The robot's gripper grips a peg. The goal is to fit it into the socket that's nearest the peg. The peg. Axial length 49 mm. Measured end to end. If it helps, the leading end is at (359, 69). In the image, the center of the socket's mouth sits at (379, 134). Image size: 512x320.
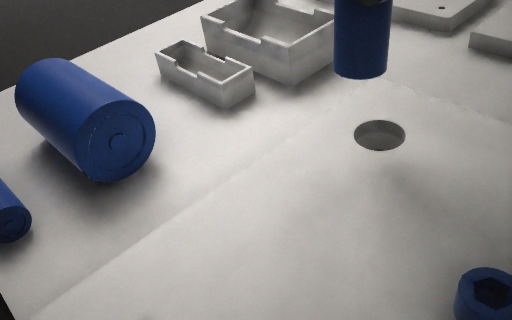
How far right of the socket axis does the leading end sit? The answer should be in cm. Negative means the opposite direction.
-0.7
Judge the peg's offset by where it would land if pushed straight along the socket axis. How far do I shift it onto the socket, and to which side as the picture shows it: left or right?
7 mm to the right
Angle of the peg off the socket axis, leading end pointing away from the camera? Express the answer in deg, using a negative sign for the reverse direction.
-7
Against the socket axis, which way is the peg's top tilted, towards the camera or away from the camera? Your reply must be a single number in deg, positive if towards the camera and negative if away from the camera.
-7
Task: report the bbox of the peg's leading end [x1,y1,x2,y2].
[333, 59, 386, 80]
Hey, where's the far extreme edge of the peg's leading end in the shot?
(360, 59)
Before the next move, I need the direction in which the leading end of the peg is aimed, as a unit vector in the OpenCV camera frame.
[0.08, 0.83, 0.56]
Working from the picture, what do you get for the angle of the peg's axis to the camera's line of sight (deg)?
67°
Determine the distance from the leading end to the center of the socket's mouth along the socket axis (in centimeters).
2.6 cm
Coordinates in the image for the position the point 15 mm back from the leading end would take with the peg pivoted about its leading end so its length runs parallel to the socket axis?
(360, 23)
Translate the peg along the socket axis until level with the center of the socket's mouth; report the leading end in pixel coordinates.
(358, 136)
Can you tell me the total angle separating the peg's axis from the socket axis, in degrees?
7°
